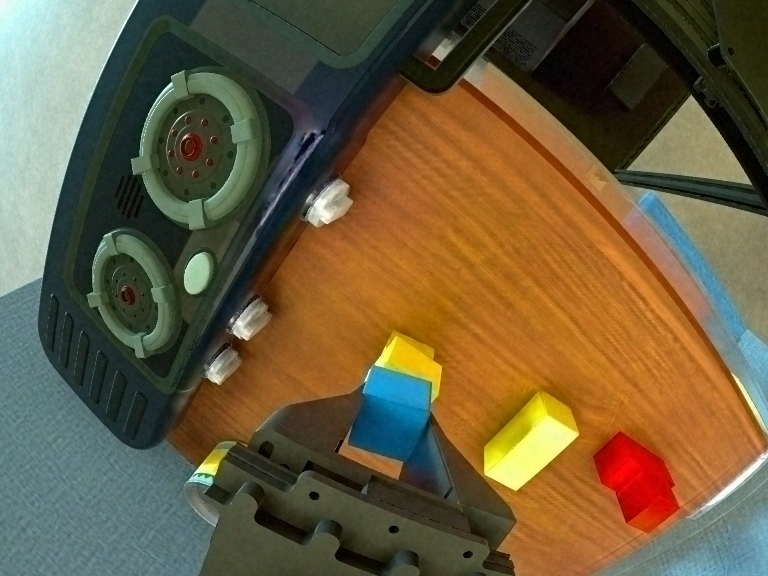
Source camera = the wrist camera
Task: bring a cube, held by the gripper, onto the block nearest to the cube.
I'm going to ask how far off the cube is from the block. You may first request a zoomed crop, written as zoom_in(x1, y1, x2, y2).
zoom_in(330, 300, 500, 470)
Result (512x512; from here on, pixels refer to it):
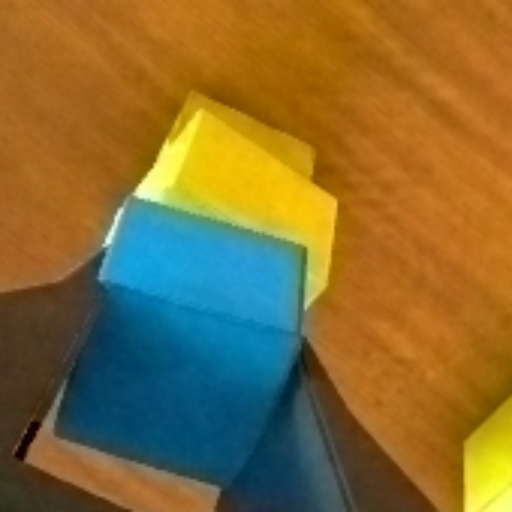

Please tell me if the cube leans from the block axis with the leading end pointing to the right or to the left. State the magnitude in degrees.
2.0° left

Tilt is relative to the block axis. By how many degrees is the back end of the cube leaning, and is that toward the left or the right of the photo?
2.0°, toward the right.

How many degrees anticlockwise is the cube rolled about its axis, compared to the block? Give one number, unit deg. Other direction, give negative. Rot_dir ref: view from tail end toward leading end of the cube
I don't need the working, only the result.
18.7

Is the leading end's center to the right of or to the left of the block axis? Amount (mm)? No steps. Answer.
0.9 mm left

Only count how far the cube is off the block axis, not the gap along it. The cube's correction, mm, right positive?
0.9 mm

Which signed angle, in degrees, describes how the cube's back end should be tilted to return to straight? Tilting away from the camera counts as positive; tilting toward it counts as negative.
+6.1°

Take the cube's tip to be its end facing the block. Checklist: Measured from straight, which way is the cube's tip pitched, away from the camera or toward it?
The tip is pitched 6.1° away from the camera.

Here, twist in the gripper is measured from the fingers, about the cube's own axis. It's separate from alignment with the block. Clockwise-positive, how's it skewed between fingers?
-9.7°

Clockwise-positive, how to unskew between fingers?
+9.7°
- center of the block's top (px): (200, 293)
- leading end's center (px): (194, 293)
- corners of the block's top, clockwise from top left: (170, 180), (330, 285), (227, 394), (77, 298)
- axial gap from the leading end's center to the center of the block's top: 2.9 mm
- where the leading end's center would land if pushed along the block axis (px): (197, 283)
